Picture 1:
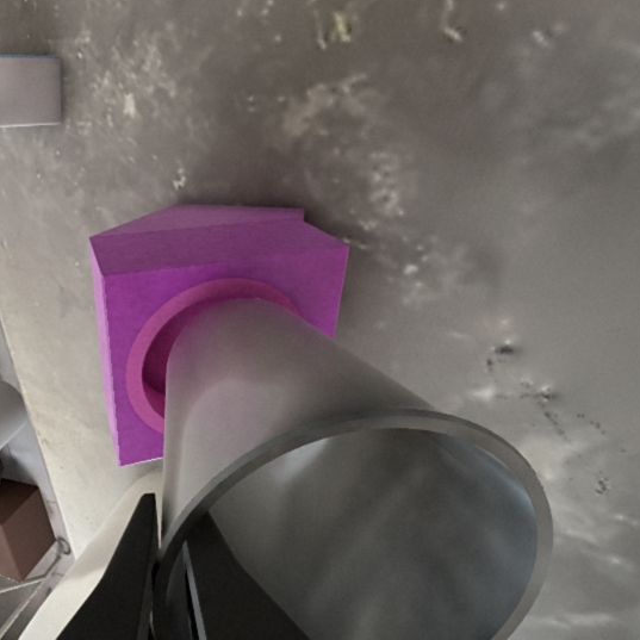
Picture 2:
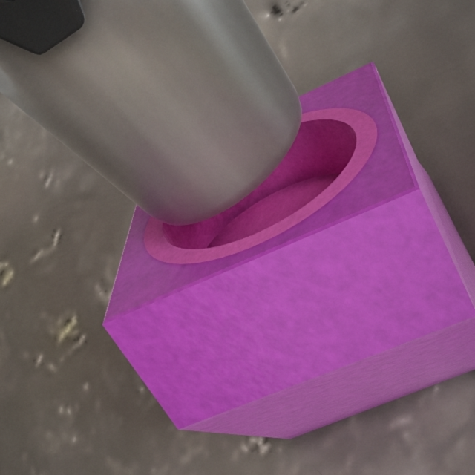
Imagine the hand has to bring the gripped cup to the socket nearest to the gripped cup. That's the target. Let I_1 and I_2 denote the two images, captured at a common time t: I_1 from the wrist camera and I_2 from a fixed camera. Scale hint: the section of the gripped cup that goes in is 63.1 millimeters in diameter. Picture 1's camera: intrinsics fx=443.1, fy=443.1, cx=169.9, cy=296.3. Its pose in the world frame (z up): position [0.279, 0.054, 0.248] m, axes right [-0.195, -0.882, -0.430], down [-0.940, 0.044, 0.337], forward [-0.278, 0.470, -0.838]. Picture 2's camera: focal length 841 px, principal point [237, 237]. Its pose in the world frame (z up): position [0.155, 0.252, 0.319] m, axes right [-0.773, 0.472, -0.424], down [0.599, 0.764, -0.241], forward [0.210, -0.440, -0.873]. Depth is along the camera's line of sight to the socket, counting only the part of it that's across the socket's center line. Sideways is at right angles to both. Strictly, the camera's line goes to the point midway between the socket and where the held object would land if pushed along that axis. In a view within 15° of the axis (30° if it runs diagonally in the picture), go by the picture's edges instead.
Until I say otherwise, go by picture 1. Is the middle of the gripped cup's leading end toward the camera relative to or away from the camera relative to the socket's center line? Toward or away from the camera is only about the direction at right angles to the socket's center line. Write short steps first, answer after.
Picture 1: leading end at [239, 365], socket at [219, 365]
Picture 2: leading end at [225, 156], socket at [256, 180]
Let g be the gap along the axis, d the offset away from picture 1's camera, and s the offset to the right in picture 1
s ≈ 7.0 mm
In picture 1 it looks 4.0 mm out along the axis: 0.65 g + 0.76 d - 0.02 s = 4.0
In picture 2 it looks 11.2 mm out along the axis: 0.92 g + 0.12 d + 0.37 s = 11.2
Solving: g = 9.7 mm, d = -2.9 mm
Answer: Toward
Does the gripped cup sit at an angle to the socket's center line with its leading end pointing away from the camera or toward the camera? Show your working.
If it were straight, the gripped cup would be seen about 42° from end-on
It's seen about 30° from end-on
Its tail end leans 42 - 30 = 12° toward the camera, so its leading end points away from the camera
Answer: Away
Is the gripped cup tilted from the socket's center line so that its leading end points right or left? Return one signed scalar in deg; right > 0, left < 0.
5
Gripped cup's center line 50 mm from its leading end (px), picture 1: [278, 442]
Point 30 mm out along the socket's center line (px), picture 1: [248, 411]
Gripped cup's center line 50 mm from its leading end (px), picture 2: [123, 37]
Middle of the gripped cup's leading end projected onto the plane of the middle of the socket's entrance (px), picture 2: [239, 181]
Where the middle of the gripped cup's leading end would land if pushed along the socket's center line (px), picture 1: [230, 352]
